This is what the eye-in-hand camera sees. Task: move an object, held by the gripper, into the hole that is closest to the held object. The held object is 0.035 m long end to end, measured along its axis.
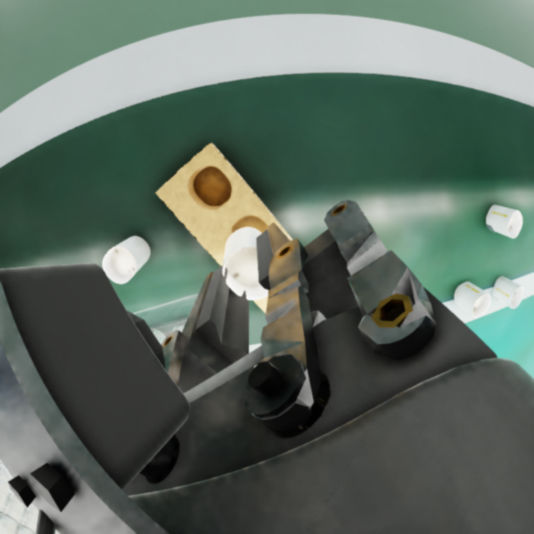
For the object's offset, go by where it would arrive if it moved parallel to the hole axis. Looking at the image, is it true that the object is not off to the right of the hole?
Yes
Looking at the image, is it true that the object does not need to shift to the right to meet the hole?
No
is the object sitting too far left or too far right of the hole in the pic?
too far left
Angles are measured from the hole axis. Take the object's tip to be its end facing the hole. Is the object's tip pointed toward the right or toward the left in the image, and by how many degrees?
Toward the left, 2°
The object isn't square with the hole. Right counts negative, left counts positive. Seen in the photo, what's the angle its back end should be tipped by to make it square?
2°
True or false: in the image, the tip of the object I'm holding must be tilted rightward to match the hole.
True
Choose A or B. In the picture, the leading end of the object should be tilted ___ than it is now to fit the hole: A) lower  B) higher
A
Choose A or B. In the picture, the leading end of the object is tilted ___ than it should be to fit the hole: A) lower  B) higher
B
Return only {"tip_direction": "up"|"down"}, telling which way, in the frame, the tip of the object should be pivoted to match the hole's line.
{"tip_direction": "down"}
